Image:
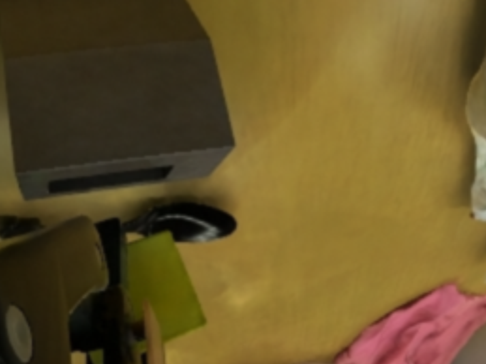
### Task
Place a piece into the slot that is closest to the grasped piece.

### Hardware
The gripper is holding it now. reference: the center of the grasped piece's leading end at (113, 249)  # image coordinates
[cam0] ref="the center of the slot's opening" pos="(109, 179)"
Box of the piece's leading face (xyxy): [56, 225, 168, 271]
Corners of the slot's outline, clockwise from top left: (46, 181), (174, 164), (166, 178), (48, 194)
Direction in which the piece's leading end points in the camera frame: [-0.35, -0.91, 0.19]
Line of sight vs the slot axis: 75 deg

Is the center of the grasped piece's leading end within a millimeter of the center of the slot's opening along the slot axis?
No
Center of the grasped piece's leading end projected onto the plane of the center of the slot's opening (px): (103, 183)

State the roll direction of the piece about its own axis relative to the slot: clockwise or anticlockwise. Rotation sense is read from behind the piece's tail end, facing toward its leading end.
Anticlockwise

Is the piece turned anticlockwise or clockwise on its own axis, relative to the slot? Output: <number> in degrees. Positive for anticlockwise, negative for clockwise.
10

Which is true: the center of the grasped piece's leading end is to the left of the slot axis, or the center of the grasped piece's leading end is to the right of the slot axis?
Left

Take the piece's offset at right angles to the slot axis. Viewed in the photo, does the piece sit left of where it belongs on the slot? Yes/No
Yes

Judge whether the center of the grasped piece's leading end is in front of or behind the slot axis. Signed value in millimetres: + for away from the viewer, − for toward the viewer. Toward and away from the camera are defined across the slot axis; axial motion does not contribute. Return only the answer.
3.3

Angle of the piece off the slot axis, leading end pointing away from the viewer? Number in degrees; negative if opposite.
0

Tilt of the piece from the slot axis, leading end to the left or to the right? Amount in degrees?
12 deg left

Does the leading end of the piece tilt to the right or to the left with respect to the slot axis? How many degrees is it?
12 deg left
